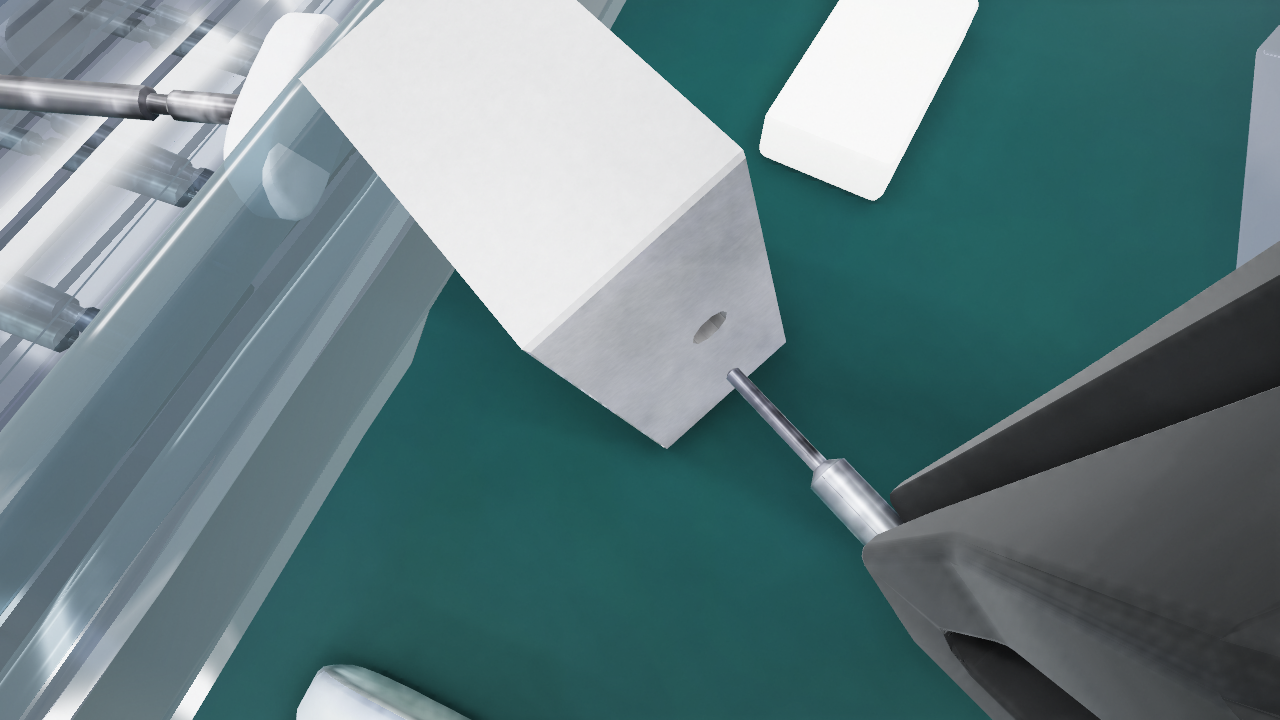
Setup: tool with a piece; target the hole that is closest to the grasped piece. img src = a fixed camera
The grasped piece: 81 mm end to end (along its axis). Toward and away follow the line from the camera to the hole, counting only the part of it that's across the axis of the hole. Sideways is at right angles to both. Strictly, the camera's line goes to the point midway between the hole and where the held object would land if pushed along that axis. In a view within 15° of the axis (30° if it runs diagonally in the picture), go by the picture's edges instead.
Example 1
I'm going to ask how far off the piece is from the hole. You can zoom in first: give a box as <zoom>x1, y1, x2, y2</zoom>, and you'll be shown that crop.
<zoom>610, 250, 920, 560</zoom>
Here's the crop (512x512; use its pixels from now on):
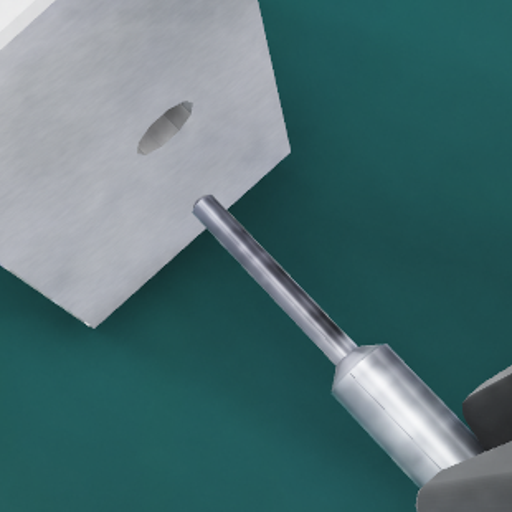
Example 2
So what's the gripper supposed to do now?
Move the piece 2.2 mm right and 0.9 mm towards the camera. Then slide it straight in.
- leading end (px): x=198, y=200
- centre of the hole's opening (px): x=165, y=128
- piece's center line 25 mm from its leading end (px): x=412, y=425
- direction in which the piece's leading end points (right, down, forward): [-0.62, -0.69, 0.36]
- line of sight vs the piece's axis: 74 deg
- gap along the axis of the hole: 6.5 mm
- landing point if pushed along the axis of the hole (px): x=149, y=148
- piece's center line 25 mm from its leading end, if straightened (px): x=412, y=425
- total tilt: 1 deg
